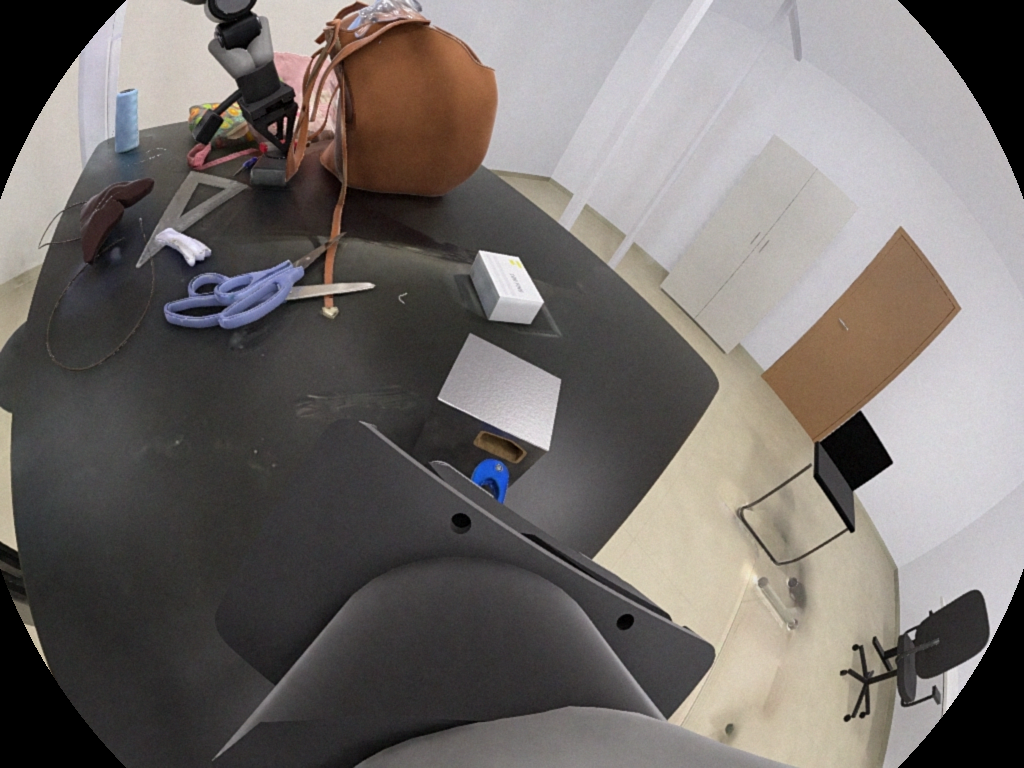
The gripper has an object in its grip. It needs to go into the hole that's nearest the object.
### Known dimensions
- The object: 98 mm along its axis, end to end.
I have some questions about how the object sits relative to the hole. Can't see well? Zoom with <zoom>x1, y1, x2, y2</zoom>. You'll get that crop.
<zoom>460, 420, 560, 520</zoom>
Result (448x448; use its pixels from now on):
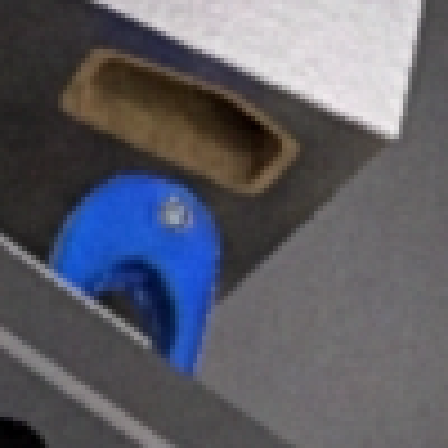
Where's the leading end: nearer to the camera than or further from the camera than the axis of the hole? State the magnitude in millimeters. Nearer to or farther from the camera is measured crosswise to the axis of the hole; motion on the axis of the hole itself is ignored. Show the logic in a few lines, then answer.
Leading end at (159, 191), hole at (183, 120)
Gap along the axis ≈ 10.6 mm
Pushed straight in, it lands at (180, 119)
Its miss has a component of 0.1 px nearer to the camera
Scale that way ≈ 4.93 px/mm
Offset = 0.1 / 4.93 = 0.0 mm
Final answer: 0.0 mm
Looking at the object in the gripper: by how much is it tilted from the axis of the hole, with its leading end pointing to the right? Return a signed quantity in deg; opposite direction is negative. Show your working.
Leading end at (159, 191)
10 mm back along its center line: (136, 265)
If it were straight, that would be at (138, 263)
The difference has a component of 1.1 px to the left
At about 9.01 px/mm, that's 1.1 / 9.01 = 0.1 mm
Its rear end leans asin(0.1 / 10) = 1° that way, so its leading end points to the right
Final answer: 1
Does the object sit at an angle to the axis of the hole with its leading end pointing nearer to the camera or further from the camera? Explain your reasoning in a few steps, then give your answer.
If it were straight, the object would be seen about 57° from end-on
It's seen about 61° from end-on
Its rear end leans 61 - 57 = 4° further from the camera, so its leading end points nearer to the camera
Final answer: Nearer
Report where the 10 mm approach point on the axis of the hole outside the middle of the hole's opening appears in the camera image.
(163, 187)
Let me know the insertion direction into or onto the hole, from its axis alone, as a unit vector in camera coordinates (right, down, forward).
[0.21, -0.67, 0.71]
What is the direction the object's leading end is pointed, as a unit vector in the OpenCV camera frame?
[0.23, -0.72, 0.66]
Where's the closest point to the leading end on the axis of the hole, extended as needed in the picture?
(162, 192)
